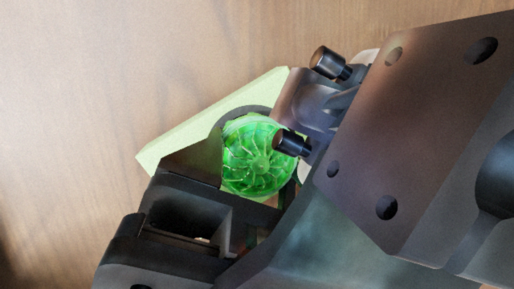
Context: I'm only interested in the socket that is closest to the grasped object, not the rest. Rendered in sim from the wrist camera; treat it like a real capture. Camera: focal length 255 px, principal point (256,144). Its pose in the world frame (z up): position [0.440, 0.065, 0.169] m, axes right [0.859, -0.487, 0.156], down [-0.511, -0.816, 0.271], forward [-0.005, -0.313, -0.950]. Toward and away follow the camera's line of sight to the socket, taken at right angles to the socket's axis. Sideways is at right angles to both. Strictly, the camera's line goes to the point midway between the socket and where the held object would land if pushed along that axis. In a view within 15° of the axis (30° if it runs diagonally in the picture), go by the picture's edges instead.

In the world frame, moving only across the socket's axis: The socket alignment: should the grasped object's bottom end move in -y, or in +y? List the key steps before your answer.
Move right ≈ 0.1 mm, along [1.00, -0.10, 0.00]
Move away from the camera ≈ 3.0 mm, along [-0.10, -1.00, 0.00]
y: 0.1 × -0.1 + 3.0 × -1.0 = -3.0 mm
So: -y
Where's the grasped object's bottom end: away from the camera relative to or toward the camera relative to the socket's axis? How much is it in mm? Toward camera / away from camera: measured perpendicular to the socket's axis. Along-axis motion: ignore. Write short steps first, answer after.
Leading end at (251,148), socket at (252,151)
Gap along the axis ≈ 2.1 mm
Pushed straight in, it lands at (251,147)
Its miss has a component of 4.1 px toward the camera
Scale that way ≈ 1.39 px/mm
Offset = 4.1 / 1.39 = 2.9 mm
So: 2.9 mm toward
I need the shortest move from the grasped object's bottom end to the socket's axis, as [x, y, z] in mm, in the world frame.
[-0.2, -3.0, 0.0]
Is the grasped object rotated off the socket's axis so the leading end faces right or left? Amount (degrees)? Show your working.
Leading end at (251,148)
30 mm back along its center line: (259,163)
If it were straight, that would be at (258,164)
The difference has a component of 1.0 px right
At about 1.79 px/mm, that's 1.0 / 1.79 = 0.6 mm
Its rear end leans asin(0.6 / 30) = 1° that way, so its leading end points left
So: 1 deg left
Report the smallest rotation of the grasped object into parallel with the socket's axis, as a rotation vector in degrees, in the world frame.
[0, -1, 0]
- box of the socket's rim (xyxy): [214, 113, 289, 186]
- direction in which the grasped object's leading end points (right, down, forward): [-0.17, -0.27, 0.95]
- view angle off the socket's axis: 19 deg
